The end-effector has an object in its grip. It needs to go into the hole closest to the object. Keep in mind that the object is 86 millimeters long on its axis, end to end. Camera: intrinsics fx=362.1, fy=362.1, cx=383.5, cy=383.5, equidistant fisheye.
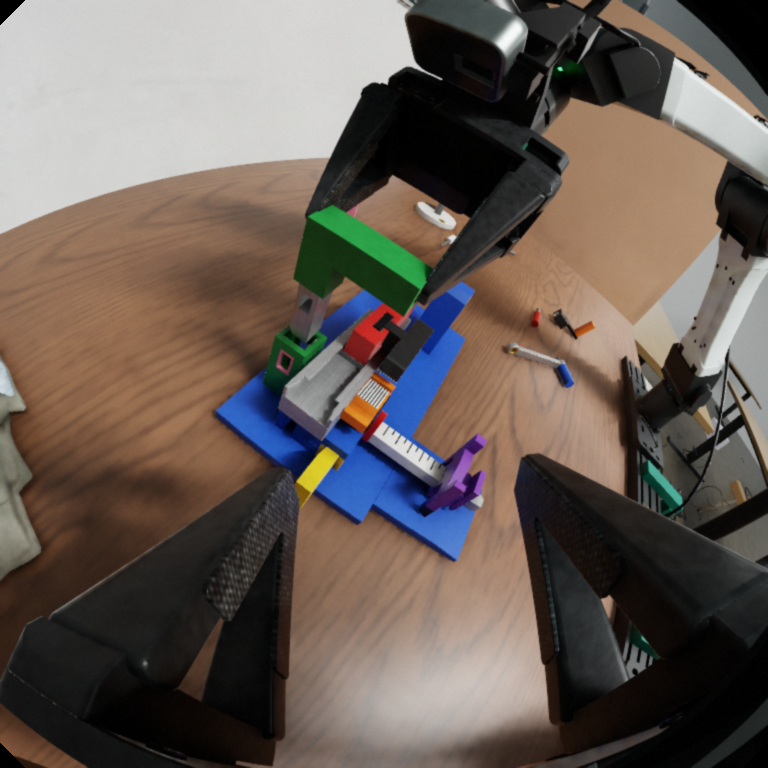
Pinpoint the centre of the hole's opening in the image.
(302, 336)

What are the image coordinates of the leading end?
(303, 333)

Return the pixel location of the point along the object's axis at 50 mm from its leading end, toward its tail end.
(319, 275)

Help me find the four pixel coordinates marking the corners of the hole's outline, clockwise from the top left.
(284, 335), (299, 323), (319, 337), (304, 349)

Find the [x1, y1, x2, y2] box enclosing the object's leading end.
[290, 323, 316, 344]

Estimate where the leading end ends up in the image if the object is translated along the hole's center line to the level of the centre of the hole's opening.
(301, 339)

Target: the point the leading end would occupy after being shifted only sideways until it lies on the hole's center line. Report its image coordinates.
(304, 330)

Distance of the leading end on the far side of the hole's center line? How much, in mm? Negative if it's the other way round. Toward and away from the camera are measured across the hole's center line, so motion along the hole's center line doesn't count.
-3.1

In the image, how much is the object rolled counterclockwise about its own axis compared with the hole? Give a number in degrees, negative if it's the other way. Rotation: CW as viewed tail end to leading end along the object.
0

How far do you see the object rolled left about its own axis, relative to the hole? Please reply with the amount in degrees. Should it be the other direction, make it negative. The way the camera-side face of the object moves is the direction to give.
0

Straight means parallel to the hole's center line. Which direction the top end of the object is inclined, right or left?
It is inclined to the left.

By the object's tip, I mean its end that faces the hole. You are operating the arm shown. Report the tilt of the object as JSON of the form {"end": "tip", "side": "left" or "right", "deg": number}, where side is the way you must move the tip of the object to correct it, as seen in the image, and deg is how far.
{"end": "tip", "side": "left", "deg": 3}

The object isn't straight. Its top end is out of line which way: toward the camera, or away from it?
toward

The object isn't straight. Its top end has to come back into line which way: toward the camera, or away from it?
away
